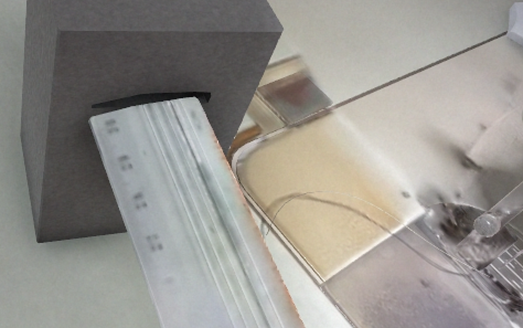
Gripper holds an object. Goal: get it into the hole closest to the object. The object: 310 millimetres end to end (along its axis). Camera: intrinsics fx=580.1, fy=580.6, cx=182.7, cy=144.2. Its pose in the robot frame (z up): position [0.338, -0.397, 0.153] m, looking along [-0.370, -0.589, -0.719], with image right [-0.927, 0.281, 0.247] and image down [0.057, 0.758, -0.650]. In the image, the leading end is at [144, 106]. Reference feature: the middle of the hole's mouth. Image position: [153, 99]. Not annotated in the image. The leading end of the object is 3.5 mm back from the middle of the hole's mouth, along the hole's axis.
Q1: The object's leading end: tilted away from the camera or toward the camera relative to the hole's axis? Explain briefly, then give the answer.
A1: Leading end at [144, 106]
50 mm back along its center line: [224, 297]
If it were straight, that would be at [207, 291]
The difference has a component of 16.1 px away from the camera
At about 1.88 px/mm, that's 16.1 / 1.88 = 8.6 mm
Its back end leans asin(8.6 / 50) = 10° that way, so its leading end points toward the camera
Final answer: Toward

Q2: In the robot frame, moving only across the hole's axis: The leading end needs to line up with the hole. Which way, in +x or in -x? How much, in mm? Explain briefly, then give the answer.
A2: Move right ≈ 2.6 mm, along [-0.91, 0.00, 0.42]
Move away from the camera ≈ 2.8 mm, along [-0.42, 0.00, -0.91]
x: 2.6 × -0.91 + 2.8 × -0.42 = -3.5 mm
Final answer: -x, 3.5 mm

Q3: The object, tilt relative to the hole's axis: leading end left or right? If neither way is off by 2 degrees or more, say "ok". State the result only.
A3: Left

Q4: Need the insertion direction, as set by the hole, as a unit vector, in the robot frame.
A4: [0.00, -1.00, 0.00]

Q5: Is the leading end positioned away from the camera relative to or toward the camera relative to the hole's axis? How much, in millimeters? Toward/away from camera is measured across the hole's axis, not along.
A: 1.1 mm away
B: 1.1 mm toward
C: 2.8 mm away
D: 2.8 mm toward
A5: D

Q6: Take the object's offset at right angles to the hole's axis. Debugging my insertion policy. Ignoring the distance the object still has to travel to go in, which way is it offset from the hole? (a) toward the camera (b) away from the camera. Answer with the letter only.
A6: a

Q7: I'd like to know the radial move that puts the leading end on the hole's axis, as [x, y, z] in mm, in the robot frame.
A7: [-3.6, 0.0, -1.4]

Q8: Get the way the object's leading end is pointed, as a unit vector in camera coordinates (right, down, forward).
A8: [-0.36, -0.82, 0.44]

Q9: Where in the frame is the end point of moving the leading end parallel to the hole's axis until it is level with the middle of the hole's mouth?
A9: [141, 95]
